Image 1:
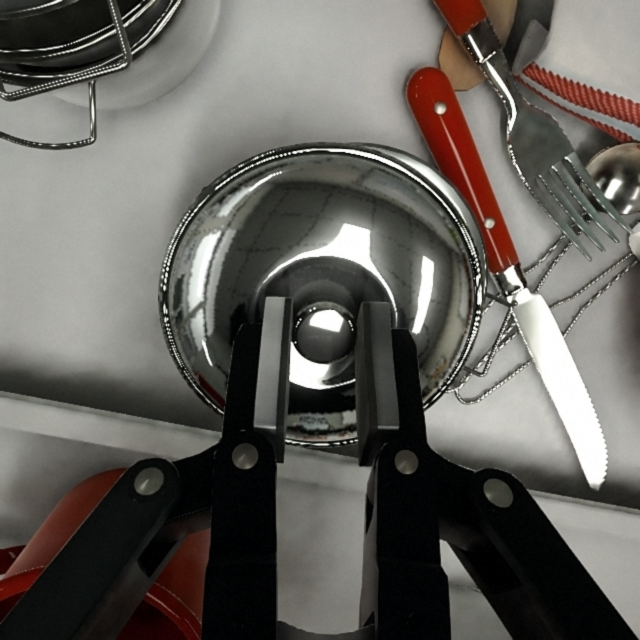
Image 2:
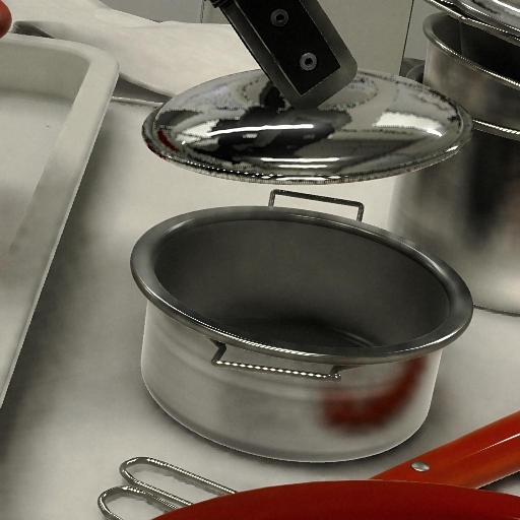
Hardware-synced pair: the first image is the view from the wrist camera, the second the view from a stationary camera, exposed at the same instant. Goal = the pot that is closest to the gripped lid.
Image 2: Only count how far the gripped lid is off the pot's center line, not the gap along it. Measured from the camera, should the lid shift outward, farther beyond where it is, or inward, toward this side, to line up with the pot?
Inward
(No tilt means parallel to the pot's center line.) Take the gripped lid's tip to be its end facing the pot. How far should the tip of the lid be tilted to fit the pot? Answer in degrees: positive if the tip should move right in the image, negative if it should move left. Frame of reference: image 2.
-9°
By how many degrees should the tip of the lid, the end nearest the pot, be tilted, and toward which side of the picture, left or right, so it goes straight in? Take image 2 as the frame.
9° to the left
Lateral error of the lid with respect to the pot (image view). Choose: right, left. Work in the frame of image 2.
Left
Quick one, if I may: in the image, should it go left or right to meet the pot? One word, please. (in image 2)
right
